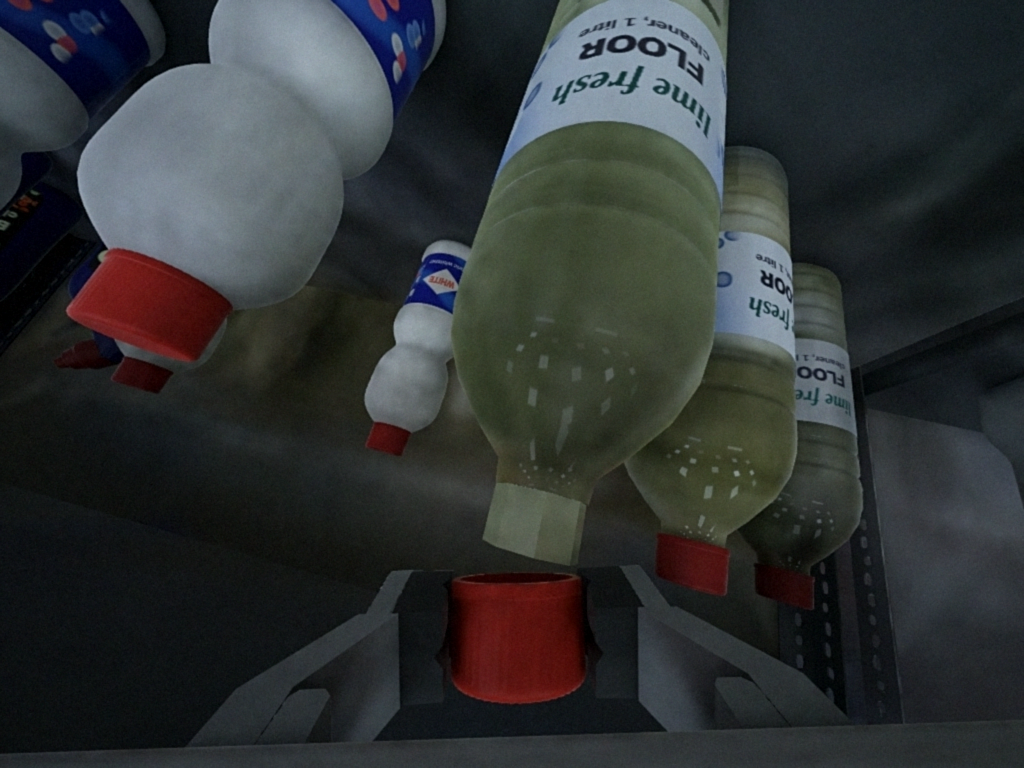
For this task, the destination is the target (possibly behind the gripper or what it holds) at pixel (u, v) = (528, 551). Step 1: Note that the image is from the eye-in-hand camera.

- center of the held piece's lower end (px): (516, 577)
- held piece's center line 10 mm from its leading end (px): (517, 627)
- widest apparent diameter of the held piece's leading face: 131 px
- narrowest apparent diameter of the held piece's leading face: 12 px
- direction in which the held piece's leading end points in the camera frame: [-0.02, -0.91, 0.42]
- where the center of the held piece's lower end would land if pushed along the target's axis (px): (521, 552)
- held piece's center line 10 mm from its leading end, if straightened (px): (506, 625)
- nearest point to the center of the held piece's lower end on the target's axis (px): (524, 574)
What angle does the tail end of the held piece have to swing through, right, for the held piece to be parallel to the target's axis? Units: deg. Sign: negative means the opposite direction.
-15
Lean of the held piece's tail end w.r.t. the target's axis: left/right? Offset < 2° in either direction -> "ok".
right
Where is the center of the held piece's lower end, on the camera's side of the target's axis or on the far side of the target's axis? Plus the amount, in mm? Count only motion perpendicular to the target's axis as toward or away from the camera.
Hard to tell from this view: somewhere between 14.0 mm to the camera's side and 2.0 mm to the camera's side. I'd look again from closer, or from another side.
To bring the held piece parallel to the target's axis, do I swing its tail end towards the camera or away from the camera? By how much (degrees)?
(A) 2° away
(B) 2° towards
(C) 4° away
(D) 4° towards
C
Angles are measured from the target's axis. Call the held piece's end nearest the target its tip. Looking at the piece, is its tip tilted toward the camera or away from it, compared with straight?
away
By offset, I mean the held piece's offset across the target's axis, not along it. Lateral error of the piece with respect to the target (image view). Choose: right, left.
Left
